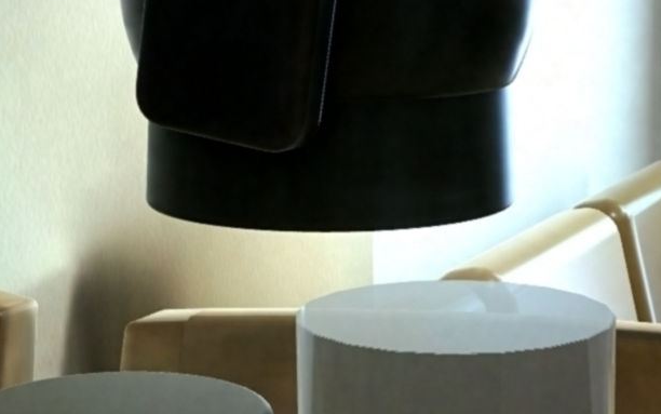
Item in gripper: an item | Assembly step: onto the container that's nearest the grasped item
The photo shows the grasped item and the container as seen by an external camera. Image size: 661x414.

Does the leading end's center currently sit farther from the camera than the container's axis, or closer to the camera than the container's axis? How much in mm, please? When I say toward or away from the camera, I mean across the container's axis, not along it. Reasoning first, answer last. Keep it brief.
Leading end at (330, 199), container at (454, 313)
Gap along the axis ≈ 15.5 mm
Pushed straight on, it lands at (332, 315)
Its miss has a component of 1.3 px closer to the camera
Scale that way ≈ 1.76 px/mm
Offset = 1.3 / 1.76 = 0.7 mm
So: 0.7 mm closer

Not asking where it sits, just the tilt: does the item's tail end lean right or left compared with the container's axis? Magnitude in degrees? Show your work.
Leading end at (330, 199)
10 mm back along its center line: (330, 122)
If it were straight, that would be at (329, 122)
The difference has a component of 0.8 px right
At about 7.74 px/mm, that's 0.8 / 7.74 = 0.1 mm
Its tail end leans asin(0.1 / 10) = 1° that way, so its leading end points left
So: 1 deg right

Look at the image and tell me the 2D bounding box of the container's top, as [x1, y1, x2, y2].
[294, 279, 614, 354]

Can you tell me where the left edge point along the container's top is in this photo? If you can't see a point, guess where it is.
(293, 314)

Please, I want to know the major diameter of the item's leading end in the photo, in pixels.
367

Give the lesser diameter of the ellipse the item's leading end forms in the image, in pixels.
62

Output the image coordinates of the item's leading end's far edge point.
(336, 171)

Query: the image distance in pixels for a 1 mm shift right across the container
7.6

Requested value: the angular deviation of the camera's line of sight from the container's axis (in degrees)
77

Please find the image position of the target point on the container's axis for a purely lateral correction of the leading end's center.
(454, 197)
